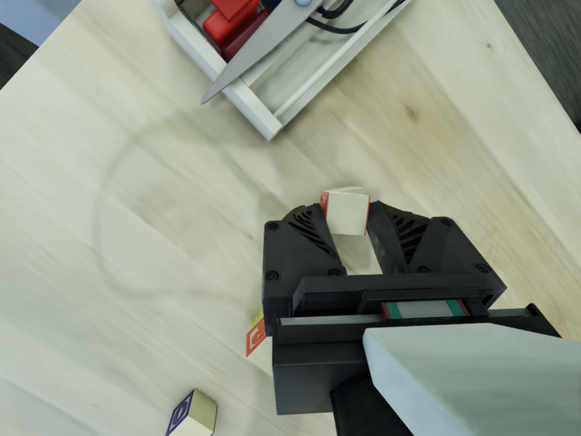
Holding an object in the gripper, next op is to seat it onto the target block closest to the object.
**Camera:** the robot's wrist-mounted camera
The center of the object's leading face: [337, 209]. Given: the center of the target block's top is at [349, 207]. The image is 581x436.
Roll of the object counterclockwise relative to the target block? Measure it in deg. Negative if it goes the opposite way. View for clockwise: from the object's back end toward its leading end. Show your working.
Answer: Across its leading end, its midline runs from [336, 227] to [339, 192]
Matched to the target block, that would run from [339, 227] to [335, 192]
So it's rolled about 13° clockwise
=> -13

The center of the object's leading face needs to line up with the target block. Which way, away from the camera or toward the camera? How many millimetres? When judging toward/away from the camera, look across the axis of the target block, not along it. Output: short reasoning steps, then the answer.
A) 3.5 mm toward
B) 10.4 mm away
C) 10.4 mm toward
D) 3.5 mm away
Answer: Leading end at [337, 209], target block at [349, 207]
Gap along the axis ≈ 2.8 mm
Pushed straight on, it lands at [336, 209]
Its miss has a component of 11.9 px toward the camera
Scale that way ≈ 1.14 px/mm
Offset = 11.9 / 1.14 = 10.4 mm
=> B
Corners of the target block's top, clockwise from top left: [330, 193], [365, 187], [368, 221], [334, 227]
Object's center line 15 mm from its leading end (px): [342, 212]
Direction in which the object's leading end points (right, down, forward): [-0.05, -0.14, 0.99]
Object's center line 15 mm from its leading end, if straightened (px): [344, 212]
